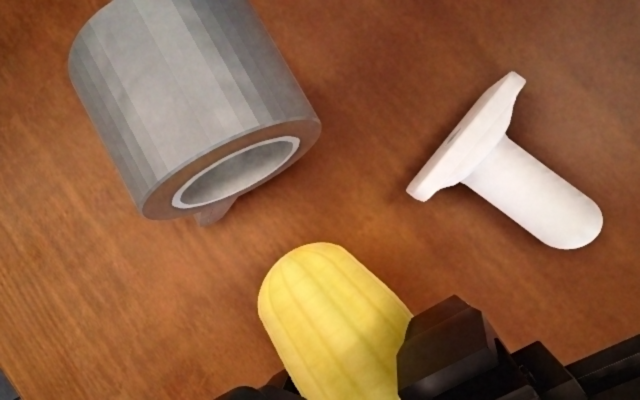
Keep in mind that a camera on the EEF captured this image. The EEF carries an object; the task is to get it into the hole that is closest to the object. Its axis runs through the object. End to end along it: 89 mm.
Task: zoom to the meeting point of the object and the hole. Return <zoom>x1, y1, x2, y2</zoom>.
<zoom>110, 0, 480, 370</zoom>
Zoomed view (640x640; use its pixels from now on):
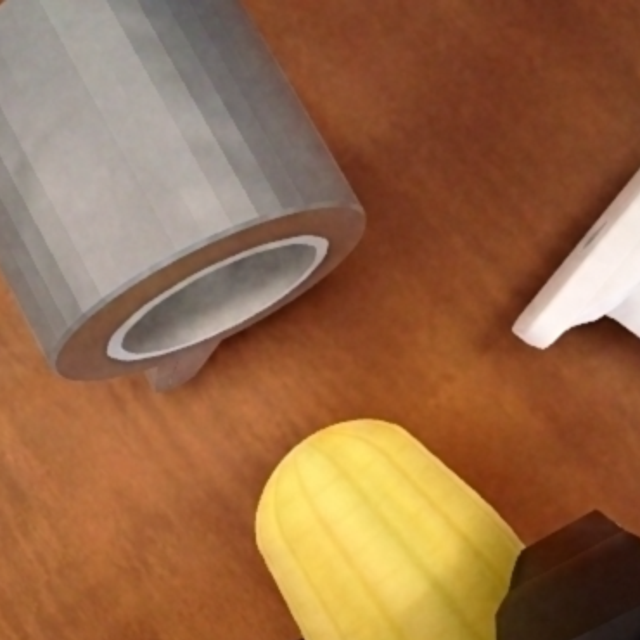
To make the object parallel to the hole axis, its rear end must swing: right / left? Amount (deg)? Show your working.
Leading end at (302, 441)
30 mm back along its center line: (417, 598)
If it were straight, that would be at (395, 610)
The difference has a component of 24.9 px right
At about 6.54 px/mm, that's 24.9 / 6.54 = 3.8 mm
Its rear end leans asin(3.8 / 30) = 7° that way, so its leading end points left
Final answer: Left, 7 degrees
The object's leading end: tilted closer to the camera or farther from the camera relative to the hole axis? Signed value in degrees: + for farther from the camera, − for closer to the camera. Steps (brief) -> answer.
If it were straight, the object would be seen about 91° from end-on
It's seen about 88° from end-on
Its rear end leans 91 - 88 = 3° closer to the camera, so its leading end points farther from the camera
Final answer: 3
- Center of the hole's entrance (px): (225, 301)
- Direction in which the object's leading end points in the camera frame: [-0.60, -0.79, 0.10]
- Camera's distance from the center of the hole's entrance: 9.4 cm
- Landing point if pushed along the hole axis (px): (224, 300)
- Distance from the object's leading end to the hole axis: 0.8 mm
